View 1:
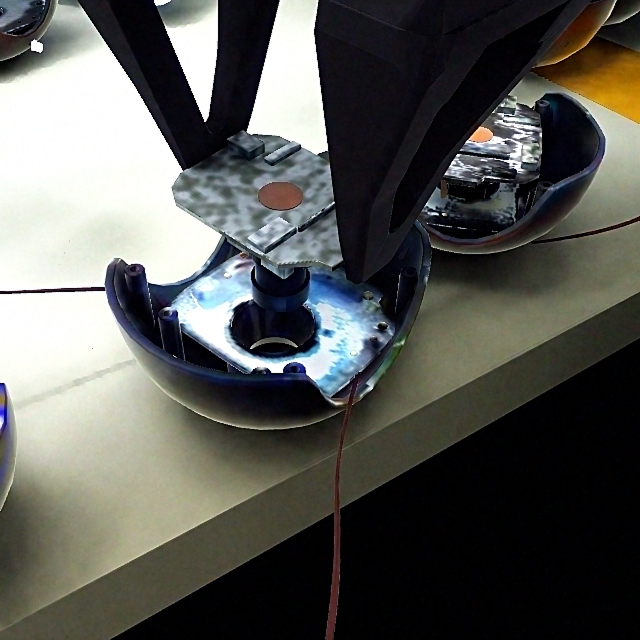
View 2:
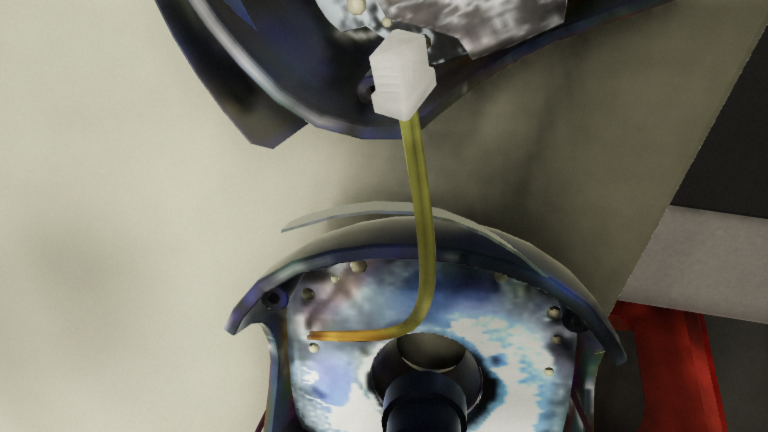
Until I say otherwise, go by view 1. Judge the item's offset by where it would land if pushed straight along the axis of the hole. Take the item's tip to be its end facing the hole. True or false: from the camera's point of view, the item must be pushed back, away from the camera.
False
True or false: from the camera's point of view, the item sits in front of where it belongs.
False
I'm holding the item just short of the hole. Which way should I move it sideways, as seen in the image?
Left.
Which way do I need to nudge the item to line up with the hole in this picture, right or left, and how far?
Left, 2.2 mm
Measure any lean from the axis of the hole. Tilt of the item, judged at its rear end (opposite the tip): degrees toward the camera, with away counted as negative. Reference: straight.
4°
